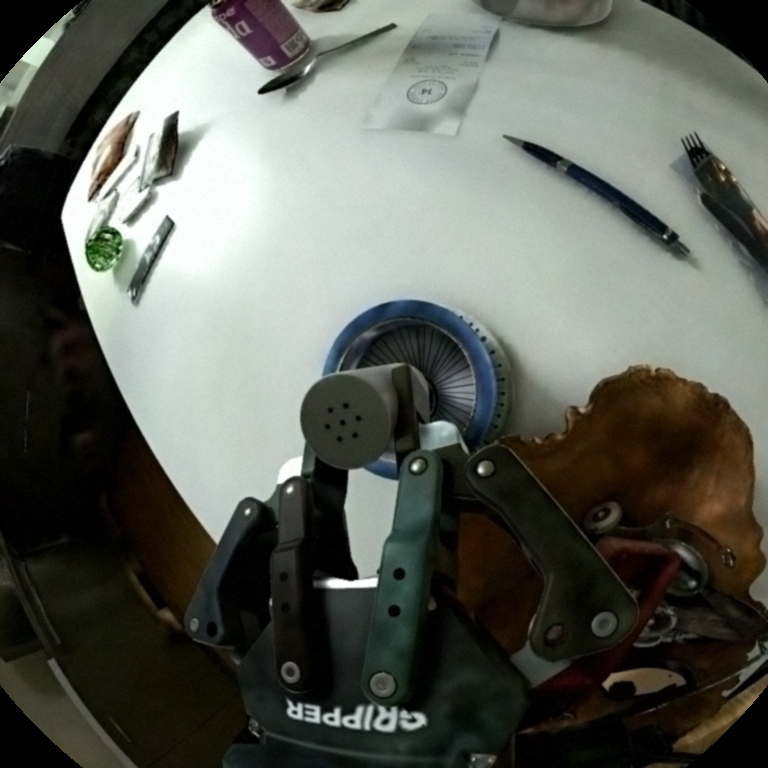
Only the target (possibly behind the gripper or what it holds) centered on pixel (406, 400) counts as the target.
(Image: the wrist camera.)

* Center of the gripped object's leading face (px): (399, 392)
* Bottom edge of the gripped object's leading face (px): (403, 421)
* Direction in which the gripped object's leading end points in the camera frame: [0.27, -0.10, 0.96]
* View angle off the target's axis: 16°
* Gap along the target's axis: 7.1 mm
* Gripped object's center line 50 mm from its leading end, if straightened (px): (361, 394)
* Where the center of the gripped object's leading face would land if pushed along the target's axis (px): (403, 392)
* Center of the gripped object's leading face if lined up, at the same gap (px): (403, 400)
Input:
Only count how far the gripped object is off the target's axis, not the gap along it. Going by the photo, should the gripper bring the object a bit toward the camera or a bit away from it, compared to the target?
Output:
A bit toward the camera, 1.4 mm.
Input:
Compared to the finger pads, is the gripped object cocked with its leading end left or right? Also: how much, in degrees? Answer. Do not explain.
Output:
Left, 1°
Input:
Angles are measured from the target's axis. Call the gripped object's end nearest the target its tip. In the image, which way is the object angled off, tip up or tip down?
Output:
Tip up
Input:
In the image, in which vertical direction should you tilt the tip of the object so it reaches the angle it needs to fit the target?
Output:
Down
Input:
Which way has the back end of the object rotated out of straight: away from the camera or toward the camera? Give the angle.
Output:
Toward the camera, 3°
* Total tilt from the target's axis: 7°
